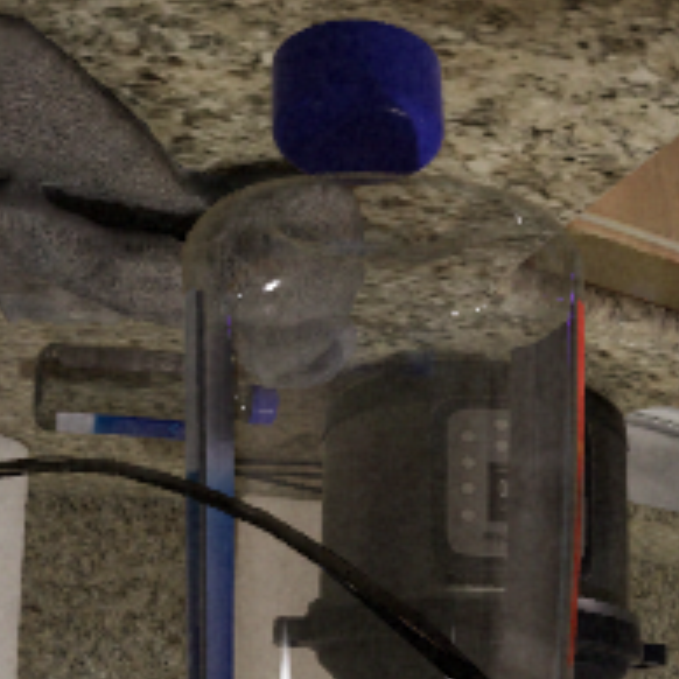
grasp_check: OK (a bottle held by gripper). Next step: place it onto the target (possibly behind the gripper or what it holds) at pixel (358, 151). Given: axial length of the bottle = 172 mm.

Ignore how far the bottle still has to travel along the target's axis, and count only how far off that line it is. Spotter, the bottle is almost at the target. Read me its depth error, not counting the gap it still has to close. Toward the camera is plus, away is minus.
+7.3 mm

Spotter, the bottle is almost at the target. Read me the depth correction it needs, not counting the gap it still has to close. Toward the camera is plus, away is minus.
-7.3 mm

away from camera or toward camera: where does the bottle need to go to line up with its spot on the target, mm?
away from camera, 7.3 mm

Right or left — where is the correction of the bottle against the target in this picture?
Left

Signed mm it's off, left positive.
-3.1 mm

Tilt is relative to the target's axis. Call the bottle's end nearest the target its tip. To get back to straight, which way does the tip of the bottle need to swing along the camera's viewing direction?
Away from the camera

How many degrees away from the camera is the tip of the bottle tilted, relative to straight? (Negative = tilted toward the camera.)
-14°
